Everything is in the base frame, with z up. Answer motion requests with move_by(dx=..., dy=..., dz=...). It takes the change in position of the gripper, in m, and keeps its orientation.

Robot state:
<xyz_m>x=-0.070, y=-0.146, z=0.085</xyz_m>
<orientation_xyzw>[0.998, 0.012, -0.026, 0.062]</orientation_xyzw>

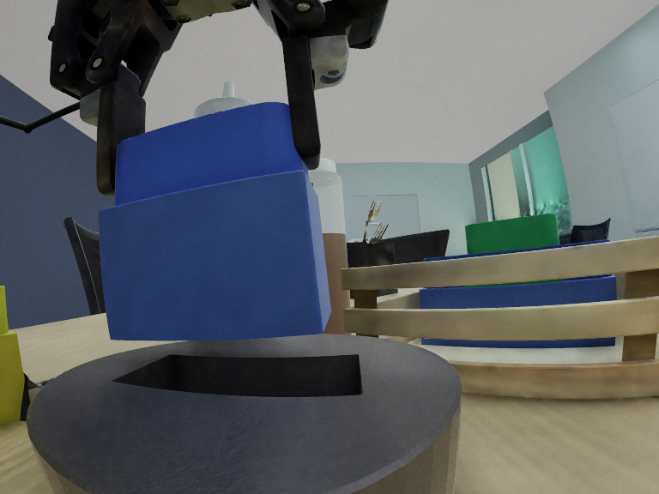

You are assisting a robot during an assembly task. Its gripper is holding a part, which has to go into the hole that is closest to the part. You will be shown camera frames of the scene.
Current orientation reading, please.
[0.998, 0.012, -0.026, 0.062]
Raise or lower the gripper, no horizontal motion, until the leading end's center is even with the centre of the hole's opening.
move_by(dx=0.000, dy=0.000, dz=-0.011)
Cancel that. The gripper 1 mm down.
move_by(dx=0.000, dy=0.000, dz=-0.001)
